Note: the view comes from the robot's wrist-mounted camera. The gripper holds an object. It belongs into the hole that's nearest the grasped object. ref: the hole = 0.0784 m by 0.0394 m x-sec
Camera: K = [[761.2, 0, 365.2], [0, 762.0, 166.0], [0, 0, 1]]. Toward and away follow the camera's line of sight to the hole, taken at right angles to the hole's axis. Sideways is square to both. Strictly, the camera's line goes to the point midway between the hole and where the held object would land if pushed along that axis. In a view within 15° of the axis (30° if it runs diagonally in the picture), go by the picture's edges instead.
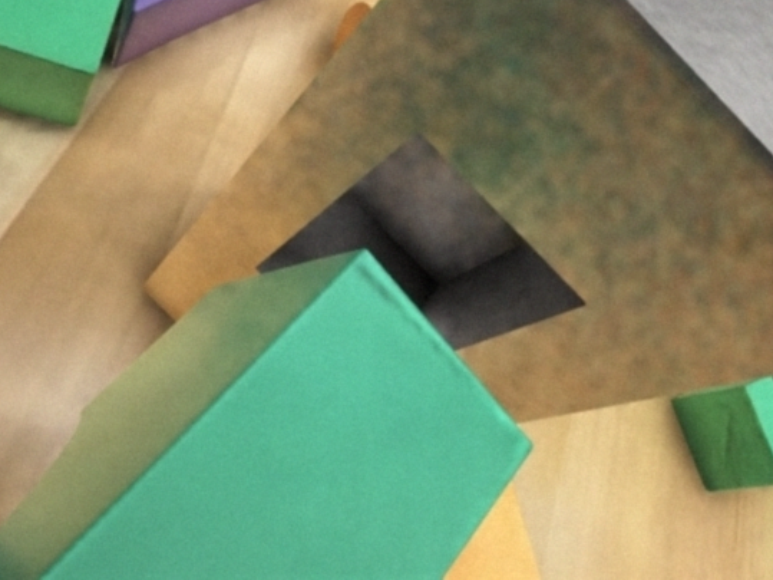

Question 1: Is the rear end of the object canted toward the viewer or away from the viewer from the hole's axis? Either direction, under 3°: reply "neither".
away
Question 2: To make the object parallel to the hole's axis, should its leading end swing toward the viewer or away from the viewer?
away
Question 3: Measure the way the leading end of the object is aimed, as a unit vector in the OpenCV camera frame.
[0.64, -0.61, 0.46]
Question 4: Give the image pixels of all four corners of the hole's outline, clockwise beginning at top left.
(254, 267), (418, 130), (587, 304), (368, 381)
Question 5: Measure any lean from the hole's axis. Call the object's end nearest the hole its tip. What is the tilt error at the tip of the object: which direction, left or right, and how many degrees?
Right, 4°
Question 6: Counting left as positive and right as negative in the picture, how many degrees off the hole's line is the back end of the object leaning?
4°
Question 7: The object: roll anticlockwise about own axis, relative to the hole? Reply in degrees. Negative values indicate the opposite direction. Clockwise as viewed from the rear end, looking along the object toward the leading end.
-7
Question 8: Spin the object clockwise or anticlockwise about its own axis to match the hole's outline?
anticlockwise
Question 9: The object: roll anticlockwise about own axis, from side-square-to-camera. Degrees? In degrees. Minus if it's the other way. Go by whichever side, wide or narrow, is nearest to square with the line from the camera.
-17
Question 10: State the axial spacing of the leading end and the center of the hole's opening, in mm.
21
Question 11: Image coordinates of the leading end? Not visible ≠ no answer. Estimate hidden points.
(341, 345)
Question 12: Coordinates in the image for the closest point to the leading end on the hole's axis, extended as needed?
(327, 359)
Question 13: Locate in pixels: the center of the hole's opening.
(388, 282)
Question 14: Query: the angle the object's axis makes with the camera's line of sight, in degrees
73
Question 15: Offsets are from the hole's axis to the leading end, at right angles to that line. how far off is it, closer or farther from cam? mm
closer, 8 mm
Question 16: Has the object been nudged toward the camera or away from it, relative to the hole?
Toward it
